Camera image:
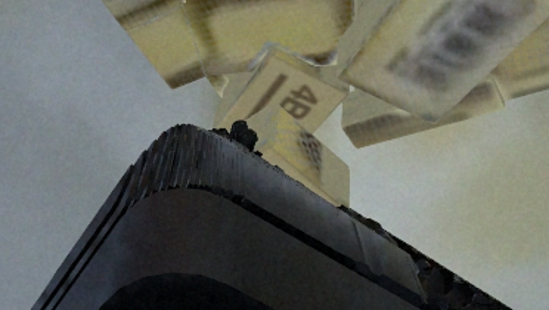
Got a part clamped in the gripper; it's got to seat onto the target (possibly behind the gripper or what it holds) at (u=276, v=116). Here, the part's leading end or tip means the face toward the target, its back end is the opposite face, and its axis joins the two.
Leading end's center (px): (250, 169)
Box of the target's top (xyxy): [208, 53, 352, 170]
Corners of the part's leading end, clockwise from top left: (154, 173), (275, 98), (352, 165), (229, 227)
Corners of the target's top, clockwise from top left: (270, 53), (352, 93), (281, 170), (208, 137)
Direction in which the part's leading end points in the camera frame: [0.13, -0.70, 0.71]
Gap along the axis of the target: 15.5 mm
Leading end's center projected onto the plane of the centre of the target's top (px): (259, 114)
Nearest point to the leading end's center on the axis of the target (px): (269, 173)
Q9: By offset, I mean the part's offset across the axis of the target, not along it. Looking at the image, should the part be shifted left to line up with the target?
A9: No
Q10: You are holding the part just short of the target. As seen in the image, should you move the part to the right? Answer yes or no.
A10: Yes
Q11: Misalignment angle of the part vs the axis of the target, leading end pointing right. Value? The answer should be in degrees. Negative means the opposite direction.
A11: -1
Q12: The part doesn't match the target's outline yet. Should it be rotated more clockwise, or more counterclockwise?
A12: It should be rotated more counterclockwise.
